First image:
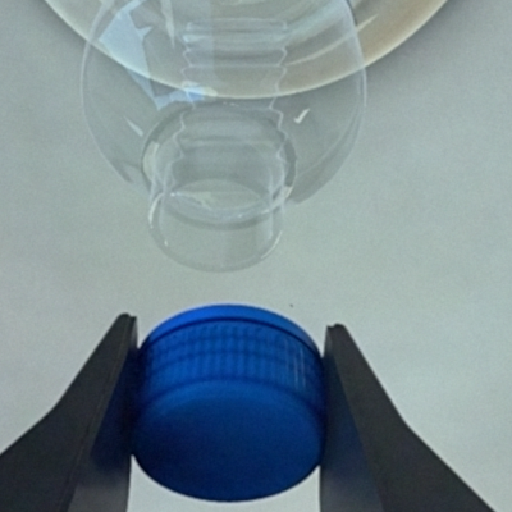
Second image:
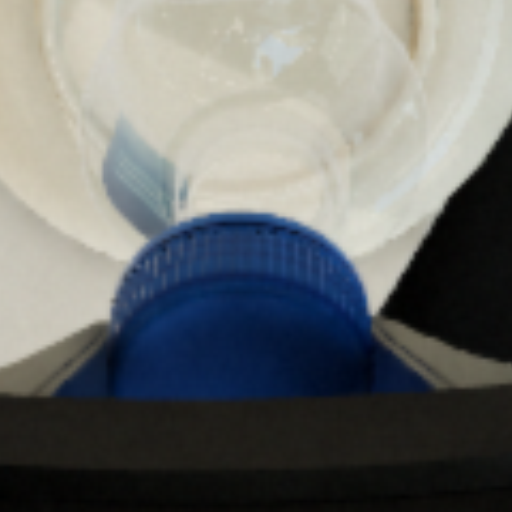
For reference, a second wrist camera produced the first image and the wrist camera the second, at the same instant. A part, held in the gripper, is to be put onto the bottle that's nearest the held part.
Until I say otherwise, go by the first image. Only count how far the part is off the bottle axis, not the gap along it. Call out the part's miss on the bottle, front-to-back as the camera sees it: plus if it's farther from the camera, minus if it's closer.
+0.9 mm
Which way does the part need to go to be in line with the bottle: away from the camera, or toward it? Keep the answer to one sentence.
It needs to go toward the camera.
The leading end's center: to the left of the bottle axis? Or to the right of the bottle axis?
Right
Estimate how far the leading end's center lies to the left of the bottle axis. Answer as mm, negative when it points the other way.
-3.9
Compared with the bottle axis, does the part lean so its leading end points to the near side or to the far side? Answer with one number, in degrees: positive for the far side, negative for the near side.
6.1
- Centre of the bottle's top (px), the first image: [215, 226]
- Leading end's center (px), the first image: [228, 373]
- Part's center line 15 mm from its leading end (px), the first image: [228, 444]
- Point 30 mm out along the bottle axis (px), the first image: [207, 347]
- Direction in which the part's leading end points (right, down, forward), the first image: [0.00, -0.74, 0.67]
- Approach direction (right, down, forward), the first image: [0.03, -0.81, 0.59]
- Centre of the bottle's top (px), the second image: [261, 220]
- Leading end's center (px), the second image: [240, 316]
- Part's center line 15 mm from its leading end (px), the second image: [239, 384]
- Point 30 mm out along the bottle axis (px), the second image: [269, 306]
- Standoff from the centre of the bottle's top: 34.7 mm
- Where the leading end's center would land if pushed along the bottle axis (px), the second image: [235, 215]
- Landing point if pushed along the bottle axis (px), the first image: [235, 230]
